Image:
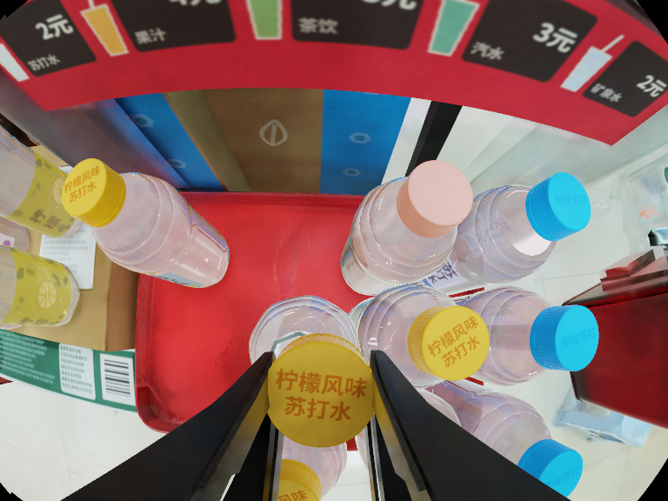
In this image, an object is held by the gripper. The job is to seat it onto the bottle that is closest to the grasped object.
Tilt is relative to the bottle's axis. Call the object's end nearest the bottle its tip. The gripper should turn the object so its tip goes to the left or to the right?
So the tip goes to the left.
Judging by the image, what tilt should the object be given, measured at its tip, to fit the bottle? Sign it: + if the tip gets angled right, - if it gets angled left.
-2°
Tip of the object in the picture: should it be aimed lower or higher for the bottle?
lower
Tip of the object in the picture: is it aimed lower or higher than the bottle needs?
higher
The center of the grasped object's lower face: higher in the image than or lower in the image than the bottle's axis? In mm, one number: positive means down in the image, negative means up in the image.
2.2
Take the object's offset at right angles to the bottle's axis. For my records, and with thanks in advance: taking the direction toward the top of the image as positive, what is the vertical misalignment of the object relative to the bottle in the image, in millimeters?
-2.2 mm
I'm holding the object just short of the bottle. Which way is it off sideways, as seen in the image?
Right.
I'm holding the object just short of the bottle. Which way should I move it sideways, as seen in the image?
Left.
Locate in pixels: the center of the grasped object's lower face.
(321, 381)
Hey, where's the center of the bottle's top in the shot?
(299, 366)
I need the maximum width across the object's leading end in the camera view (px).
100
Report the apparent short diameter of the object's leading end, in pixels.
94
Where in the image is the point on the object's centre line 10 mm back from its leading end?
(320, 389)
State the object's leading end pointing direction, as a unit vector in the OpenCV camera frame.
[-0.02, 0.16, 0.99]
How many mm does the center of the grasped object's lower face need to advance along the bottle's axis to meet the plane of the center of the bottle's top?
Hard to tell from nearly end-on: roughly 9 to 23 mm. A side view would help.
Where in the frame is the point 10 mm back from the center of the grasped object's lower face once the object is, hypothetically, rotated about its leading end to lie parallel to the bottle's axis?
(321, 388)
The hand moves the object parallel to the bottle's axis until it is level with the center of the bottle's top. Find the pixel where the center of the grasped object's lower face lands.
(320, 371)
